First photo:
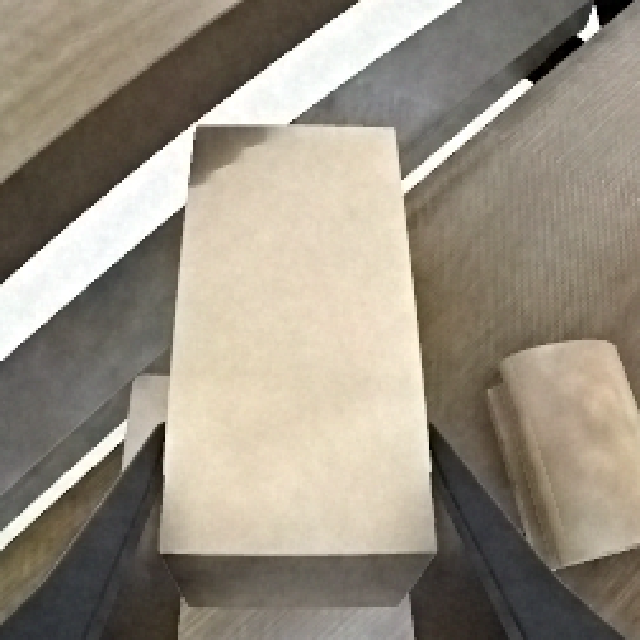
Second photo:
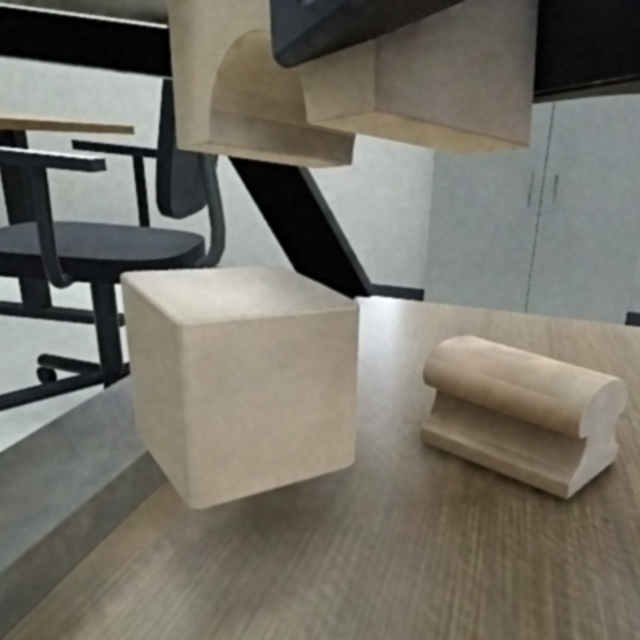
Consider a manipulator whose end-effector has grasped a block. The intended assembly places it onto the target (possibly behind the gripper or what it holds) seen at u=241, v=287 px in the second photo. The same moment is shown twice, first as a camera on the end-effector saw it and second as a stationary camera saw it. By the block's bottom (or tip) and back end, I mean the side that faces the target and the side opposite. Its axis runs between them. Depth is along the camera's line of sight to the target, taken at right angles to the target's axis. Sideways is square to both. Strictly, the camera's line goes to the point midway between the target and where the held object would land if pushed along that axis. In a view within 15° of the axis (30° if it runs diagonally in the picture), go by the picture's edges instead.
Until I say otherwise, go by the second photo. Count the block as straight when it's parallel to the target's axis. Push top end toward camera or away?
toward

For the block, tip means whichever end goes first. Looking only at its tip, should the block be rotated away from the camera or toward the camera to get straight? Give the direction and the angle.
Away from the camera, 9°

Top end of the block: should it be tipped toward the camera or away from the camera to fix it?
toward

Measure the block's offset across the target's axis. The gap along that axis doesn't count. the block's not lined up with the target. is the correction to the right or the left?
to the left

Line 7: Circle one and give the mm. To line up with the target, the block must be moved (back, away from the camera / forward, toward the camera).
Forward, toward the camera, 10 mm
